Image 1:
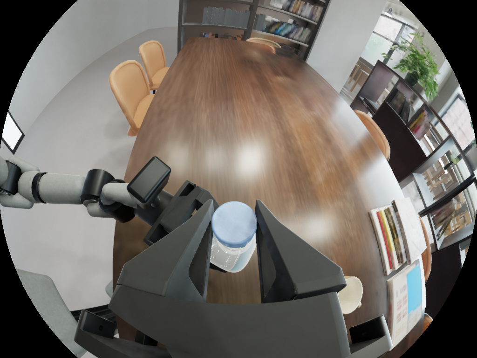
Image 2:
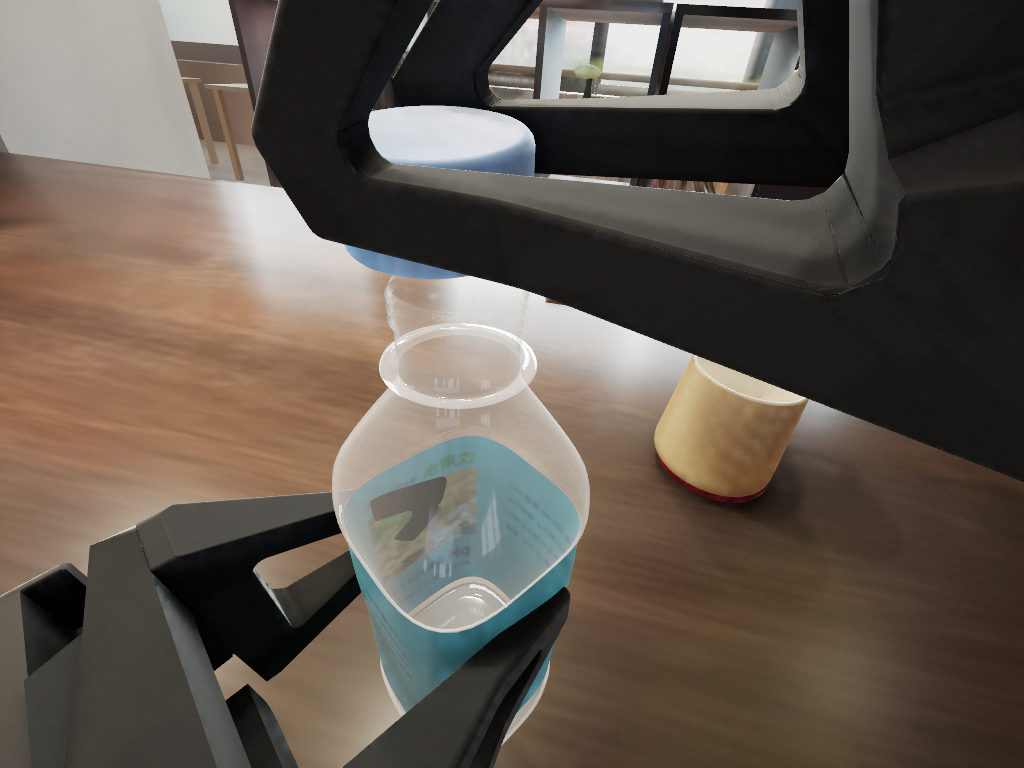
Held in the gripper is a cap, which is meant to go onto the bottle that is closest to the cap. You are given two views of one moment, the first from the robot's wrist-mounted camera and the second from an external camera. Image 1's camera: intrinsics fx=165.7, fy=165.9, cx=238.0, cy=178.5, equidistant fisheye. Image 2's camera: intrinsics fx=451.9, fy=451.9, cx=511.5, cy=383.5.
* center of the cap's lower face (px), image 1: [234, 227]
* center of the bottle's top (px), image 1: [237, 232]
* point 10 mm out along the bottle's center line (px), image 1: [239, 230]
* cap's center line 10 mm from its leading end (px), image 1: [234, 224]
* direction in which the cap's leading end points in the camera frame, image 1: [-0.01, 0.51, 0.86]
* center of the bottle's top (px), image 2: [458, 285]
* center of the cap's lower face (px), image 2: [439, 233]
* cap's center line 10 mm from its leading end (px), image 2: [433, 170]
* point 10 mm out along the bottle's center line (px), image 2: [458, 231]
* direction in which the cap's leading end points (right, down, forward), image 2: [-0.02, 0.72, 0.69]
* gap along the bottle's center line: 10.4 mm
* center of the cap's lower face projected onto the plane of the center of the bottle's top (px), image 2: [441, 291]
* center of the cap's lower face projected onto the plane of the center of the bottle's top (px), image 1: [232, 230]

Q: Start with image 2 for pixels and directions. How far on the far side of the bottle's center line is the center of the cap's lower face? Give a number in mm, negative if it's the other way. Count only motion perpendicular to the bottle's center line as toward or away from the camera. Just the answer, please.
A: -3.0

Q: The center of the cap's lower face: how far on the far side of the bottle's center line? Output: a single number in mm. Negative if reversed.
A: -3.0

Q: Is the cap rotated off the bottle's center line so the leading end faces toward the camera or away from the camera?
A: away

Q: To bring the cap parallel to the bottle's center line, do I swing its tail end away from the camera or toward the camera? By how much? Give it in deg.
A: 9 deg away

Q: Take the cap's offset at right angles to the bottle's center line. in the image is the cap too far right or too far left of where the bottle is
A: too far left

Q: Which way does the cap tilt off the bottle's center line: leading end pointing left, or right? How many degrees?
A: 3 deg right

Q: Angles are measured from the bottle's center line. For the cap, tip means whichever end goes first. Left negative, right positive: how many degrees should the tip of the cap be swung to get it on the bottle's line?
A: -3°

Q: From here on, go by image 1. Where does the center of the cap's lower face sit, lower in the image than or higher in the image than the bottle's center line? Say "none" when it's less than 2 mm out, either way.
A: none

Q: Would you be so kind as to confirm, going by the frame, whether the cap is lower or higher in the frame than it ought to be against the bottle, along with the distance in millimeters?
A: Higher, 1.6 mm
